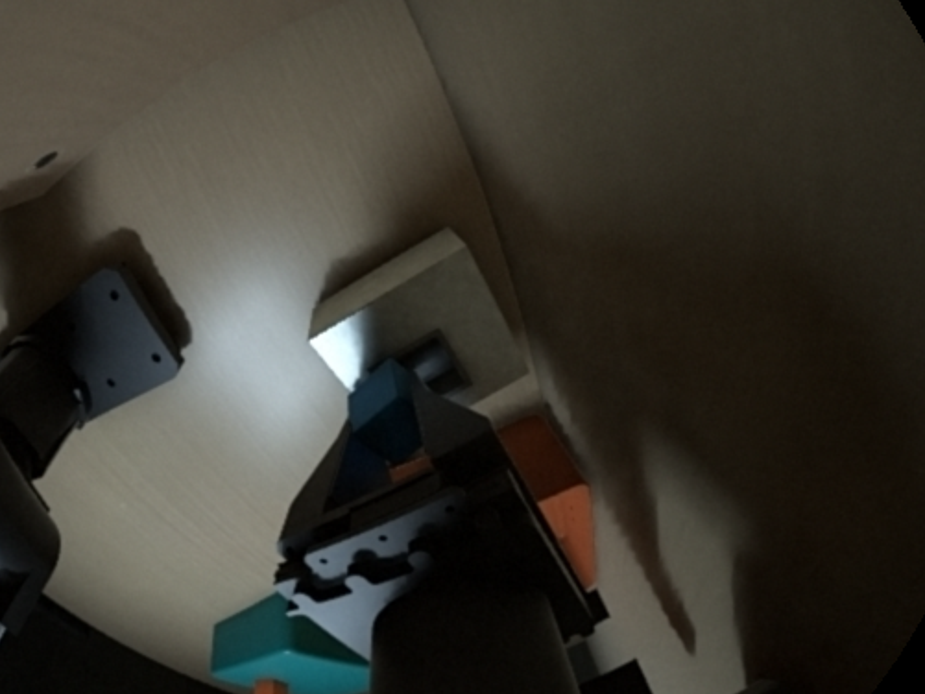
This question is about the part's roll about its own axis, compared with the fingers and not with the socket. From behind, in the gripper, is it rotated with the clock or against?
against
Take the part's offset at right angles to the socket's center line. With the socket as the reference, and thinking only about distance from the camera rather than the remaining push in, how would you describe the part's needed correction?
Closer to the camera
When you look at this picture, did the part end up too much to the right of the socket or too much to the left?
left
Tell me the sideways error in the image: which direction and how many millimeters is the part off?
Left, 17 mm
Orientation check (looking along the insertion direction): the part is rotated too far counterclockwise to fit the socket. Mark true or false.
True
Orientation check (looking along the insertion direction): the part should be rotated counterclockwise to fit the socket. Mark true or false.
False
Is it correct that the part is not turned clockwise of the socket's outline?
Yes
